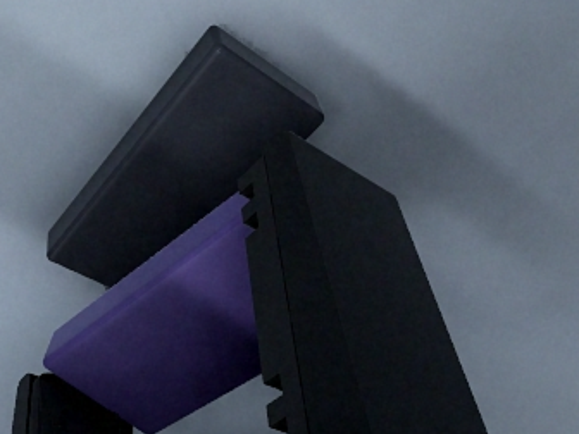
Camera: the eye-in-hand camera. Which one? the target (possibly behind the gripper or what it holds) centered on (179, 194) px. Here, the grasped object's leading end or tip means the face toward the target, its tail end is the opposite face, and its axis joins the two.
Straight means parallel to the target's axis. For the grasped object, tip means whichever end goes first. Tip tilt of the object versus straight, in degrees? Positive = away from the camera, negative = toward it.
+3°
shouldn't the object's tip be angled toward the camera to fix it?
yes
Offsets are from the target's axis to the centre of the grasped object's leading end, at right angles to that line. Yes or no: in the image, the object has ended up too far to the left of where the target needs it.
No
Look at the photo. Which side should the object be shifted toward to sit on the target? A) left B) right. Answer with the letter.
A
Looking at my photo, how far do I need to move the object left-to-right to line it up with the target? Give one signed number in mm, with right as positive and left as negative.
-2.0 mm
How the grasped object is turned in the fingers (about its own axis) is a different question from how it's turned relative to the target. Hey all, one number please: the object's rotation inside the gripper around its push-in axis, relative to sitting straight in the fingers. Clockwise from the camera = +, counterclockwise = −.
6°
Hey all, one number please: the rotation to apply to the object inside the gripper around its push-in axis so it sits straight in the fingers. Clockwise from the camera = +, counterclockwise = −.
-6°
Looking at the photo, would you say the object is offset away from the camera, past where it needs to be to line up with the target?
Yes
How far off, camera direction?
1.0 mm too far from the camera.
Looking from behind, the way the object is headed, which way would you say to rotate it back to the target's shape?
Counterclockwise.
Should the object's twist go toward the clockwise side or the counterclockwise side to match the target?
counterclockwise
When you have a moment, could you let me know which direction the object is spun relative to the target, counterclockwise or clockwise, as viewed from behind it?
Clockwise
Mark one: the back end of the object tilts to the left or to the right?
left
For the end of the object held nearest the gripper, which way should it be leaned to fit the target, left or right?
right
